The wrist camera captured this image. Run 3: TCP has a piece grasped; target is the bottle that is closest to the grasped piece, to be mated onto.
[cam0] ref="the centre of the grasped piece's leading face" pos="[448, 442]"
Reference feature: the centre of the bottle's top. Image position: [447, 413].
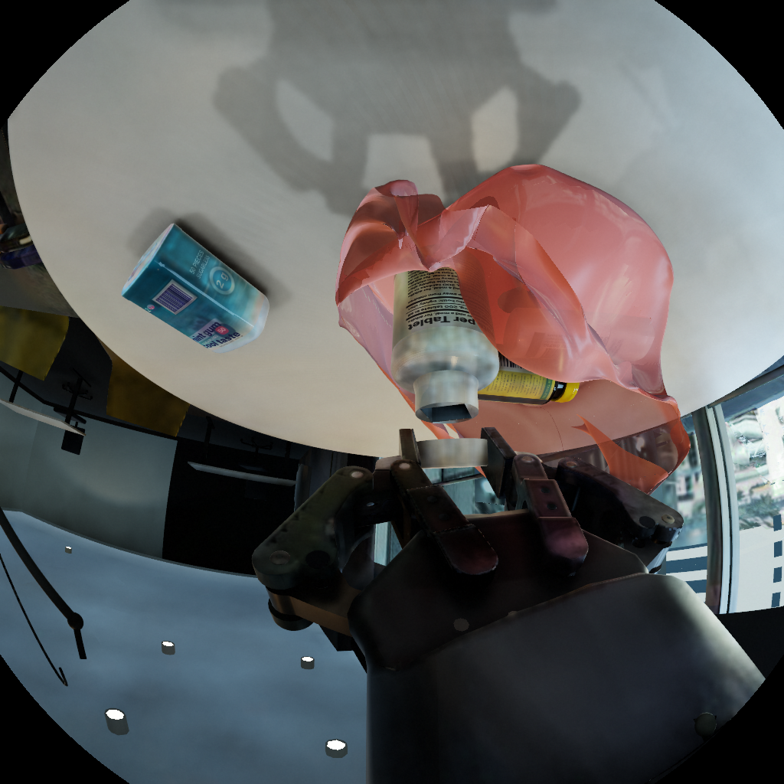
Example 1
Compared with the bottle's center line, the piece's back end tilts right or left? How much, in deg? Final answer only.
1° right
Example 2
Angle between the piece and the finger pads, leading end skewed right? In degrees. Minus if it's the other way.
0
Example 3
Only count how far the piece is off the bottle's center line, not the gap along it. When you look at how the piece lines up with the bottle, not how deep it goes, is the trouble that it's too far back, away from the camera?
Yes
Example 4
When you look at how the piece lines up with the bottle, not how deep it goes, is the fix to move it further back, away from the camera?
No
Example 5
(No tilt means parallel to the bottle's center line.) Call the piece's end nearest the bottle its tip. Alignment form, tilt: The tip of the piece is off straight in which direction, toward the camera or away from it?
The tip is off straight by 10° toward the camera.
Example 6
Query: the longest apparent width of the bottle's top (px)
63
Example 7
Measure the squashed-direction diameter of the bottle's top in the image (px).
21
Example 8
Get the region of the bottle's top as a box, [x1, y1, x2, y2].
[415, 402, 478, 423]
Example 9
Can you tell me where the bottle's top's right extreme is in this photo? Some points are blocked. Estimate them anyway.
[479, 412]
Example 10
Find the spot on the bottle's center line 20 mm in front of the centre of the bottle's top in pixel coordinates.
[448, 454]
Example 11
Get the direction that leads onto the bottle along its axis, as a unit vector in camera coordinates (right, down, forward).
[0.03, -0.92, 0.40]
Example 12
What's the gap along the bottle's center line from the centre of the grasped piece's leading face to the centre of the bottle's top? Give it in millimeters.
11.0 mm
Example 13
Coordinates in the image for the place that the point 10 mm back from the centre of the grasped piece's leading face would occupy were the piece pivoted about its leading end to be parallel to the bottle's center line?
[449, 461]
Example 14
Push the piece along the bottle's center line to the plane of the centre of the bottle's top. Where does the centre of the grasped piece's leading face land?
[448, 422]
